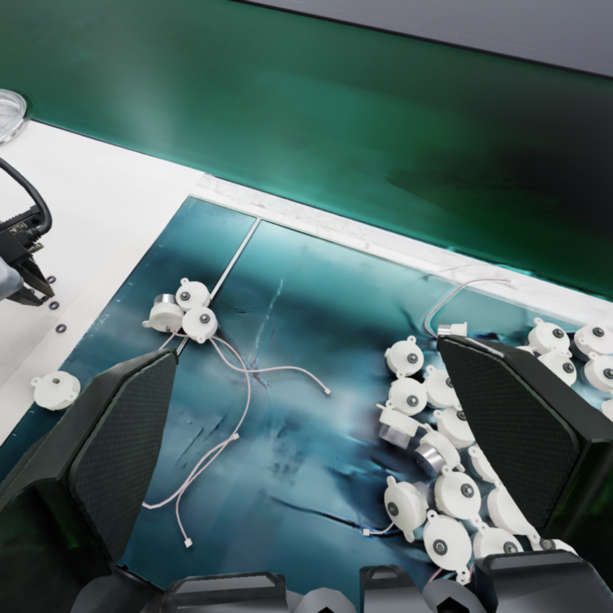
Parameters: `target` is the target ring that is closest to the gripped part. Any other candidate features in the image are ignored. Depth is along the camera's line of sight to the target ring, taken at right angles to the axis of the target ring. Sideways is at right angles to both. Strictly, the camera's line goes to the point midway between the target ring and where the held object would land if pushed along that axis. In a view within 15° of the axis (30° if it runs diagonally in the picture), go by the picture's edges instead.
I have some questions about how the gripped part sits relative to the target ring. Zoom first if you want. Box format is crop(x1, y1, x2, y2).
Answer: crop(0, 260, 100, 360)
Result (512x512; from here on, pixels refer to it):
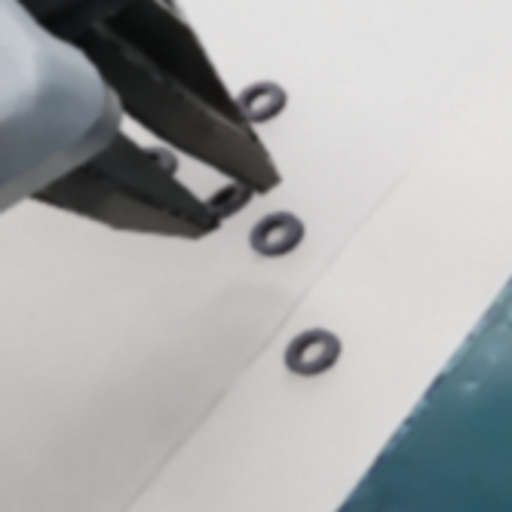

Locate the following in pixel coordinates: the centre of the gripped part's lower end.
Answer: (231, 204)

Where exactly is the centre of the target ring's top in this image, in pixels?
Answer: (273, 231)

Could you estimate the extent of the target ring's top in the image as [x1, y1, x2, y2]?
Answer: [248, 211, 298, 252]

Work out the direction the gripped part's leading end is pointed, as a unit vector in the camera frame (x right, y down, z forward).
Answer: [0.27, 0.68, 0.68]

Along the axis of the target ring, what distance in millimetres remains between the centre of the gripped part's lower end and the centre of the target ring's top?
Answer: 11.7 mm

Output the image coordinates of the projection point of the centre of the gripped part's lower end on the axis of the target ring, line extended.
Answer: (234, 203)

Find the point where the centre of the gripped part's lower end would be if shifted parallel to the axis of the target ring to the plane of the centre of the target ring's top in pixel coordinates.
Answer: (271, 233)

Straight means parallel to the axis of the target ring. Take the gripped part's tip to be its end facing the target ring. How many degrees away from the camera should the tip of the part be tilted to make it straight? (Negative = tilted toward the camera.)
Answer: 23.6°

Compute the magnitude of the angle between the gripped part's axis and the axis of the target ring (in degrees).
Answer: 24.1
